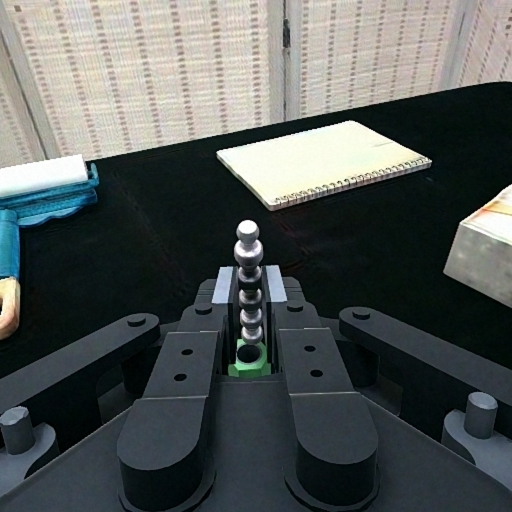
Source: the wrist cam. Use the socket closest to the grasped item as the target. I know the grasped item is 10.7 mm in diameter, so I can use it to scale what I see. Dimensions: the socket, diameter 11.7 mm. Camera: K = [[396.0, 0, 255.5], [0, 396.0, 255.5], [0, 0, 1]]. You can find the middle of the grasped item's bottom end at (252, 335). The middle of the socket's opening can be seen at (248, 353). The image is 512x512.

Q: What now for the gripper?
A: Tilt the grasped item's back end 13 degrees to the far side, pivoting on its bottom. Move the grasped item 2.5 mm left and 5.4 mm to the near side. Then slide it straight in.
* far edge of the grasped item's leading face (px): (251, 326)
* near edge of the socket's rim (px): (249, 363)
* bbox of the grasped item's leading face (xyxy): [241, 326, 262, 345]
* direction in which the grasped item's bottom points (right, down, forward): [0.01, 0.63, 0.78]
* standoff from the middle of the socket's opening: 6.8 mm
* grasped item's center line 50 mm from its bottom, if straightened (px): (247, 256)
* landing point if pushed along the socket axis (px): (252, 344)
